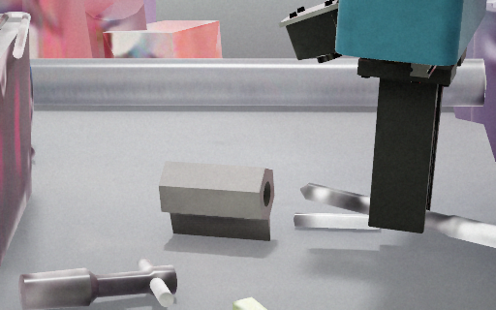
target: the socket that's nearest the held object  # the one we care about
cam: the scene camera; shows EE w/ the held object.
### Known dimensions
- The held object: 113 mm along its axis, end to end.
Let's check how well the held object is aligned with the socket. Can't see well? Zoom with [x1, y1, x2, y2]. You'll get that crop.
[260, 110, 390, 240]
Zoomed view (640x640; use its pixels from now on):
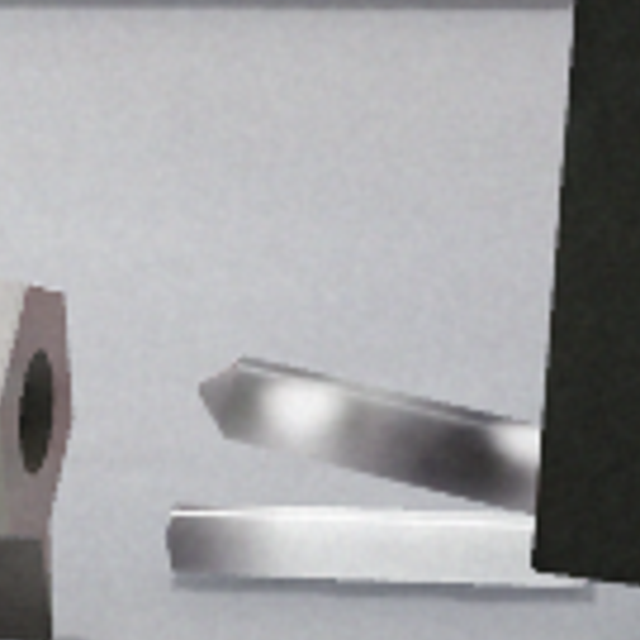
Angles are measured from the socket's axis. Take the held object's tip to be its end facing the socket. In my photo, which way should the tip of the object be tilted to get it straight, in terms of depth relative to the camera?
Away from the camera
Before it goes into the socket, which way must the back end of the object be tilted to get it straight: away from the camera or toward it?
The back end must be tilted 6.3° toward the camera.
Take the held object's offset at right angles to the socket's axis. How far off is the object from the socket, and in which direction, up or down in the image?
3 mm up
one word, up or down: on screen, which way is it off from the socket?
up
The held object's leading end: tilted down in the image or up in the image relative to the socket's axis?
Up
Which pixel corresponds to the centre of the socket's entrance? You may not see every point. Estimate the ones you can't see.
(36, 412)
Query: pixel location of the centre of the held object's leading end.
(198, 388)
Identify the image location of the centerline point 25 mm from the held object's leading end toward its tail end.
(469, 453)
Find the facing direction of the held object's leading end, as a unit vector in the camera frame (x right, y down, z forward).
[-0.96, -0.23, 0.17]
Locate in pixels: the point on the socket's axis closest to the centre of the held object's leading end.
(191, 422)
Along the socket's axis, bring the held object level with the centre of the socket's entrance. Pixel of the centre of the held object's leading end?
(44, 377)
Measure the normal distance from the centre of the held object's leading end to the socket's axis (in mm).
4 mm
